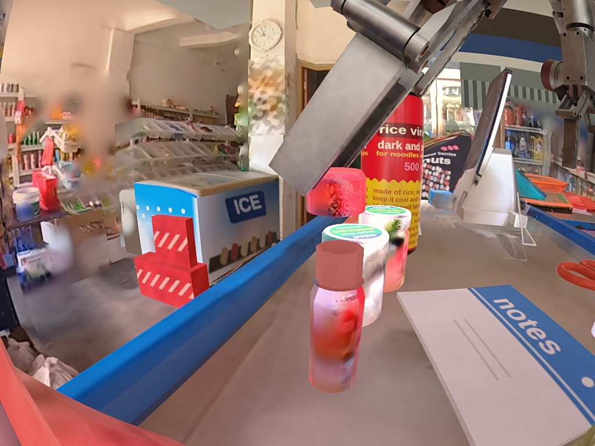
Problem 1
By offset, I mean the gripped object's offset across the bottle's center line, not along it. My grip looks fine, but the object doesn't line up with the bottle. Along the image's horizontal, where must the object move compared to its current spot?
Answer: To the right of it.
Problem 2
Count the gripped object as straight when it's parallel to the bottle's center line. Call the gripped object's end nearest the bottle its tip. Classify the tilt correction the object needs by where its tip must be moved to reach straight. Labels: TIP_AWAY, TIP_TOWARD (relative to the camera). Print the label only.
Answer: TIP_TOWARD
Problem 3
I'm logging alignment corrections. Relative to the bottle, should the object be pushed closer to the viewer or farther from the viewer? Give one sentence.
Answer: It should be pushed closer to the viewer.
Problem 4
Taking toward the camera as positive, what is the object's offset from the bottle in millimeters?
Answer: -4 mm
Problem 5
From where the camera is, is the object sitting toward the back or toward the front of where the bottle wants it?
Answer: back
